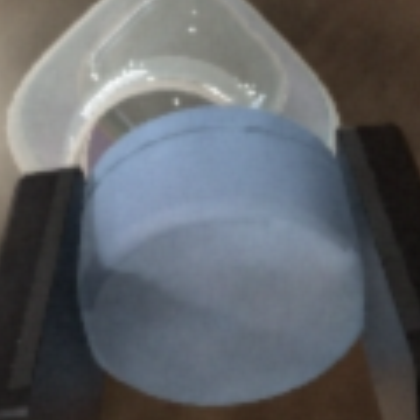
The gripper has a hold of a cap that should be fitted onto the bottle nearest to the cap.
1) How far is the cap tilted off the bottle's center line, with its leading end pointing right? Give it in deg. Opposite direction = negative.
-3
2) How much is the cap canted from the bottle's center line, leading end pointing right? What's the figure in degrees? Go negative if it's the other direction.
-3
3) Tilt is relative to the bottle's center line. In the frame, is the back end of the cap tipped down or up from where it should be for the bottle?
down
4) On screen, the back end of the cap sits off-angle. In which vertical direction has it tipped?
Down
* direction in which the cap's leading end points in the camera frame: [-0.07, -0.54, 0.84]
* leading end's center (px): [215, 209]
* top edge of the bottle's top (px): [165, 83]
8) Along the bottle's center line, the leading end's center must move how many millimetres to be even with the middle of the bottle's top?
Hard to tell from nearly end-on: probably 12 to 25 mm. A side view would help.
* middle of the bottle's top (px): [165, 184]
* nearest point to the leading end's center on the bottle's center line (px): [161, 212]
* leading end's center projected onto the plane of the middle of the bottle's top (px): [213, 182]
